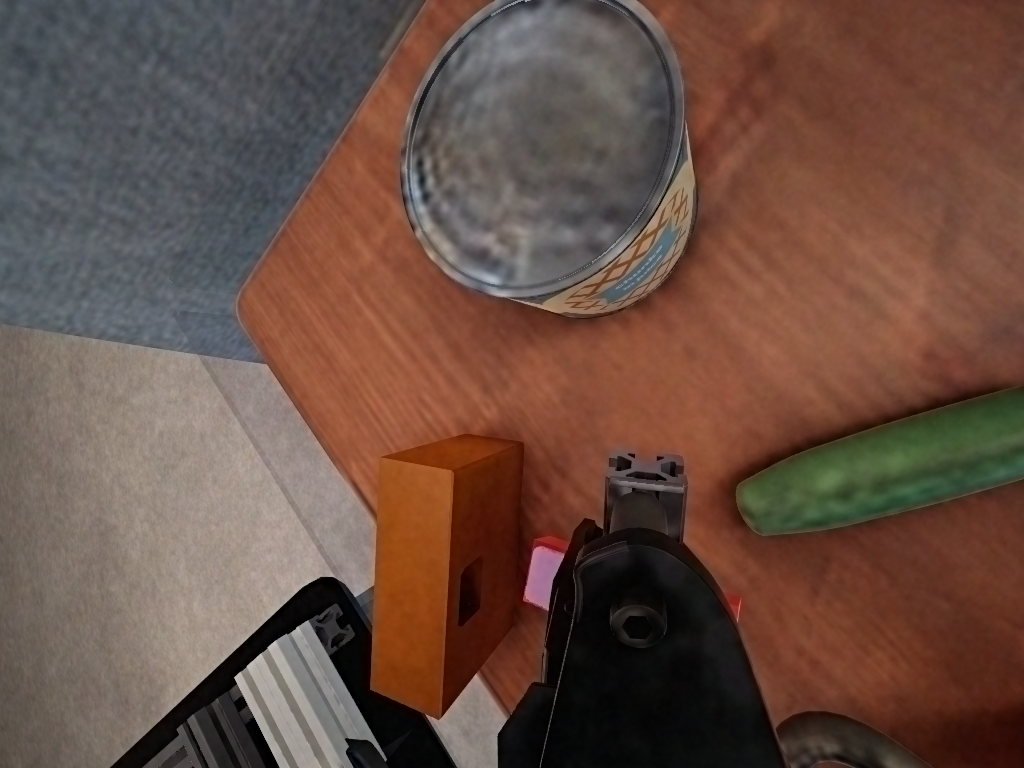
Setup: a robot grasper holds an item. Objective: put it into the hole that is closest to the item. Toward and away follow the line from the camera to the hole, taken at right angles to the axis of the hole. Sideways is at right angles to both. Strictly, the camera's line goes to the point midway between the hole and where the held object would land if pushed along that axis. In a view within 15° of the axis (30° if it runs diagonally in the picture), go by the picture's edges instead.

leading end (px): (534, 567)
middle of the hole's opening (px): (471, 590)
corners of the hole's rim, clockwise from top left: (461, 571), (483, 553), (480, 608), (457, 630)
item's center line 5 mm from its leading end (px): (552, 573)
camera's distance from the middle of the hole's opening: 14.5 cm
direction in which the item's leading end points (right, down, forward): [-0.85, -0.12, 0.51]
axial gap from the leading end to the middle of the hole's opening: 19.6 mm
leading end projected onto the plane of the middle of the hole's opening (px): (469, 550)
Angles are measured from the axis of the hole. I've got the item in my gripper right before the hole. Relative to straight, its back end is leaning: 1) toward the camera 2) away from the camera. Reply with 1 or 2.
1
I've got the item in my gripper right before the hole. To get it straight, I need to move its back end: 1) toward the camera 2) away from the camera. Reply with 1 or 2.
2
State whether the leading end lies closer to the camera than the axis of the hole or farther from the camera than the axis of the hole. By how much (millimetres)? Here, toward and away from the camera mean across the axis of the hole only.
8.1 mm closer
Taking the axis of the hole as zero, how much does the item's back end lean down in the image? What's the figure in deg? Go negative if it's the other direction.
+5
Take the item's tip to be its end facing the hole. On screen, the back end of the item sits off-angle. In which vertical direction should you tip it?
Up
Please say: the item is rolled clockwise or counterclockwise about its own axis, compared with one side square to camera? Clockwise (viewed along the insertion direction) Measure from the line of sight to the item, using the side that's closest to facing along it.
counterclockwise
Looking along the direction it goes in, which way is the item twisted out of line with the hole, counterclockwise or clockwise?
It's twisted 13° clockwise out of line.
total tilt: 7°
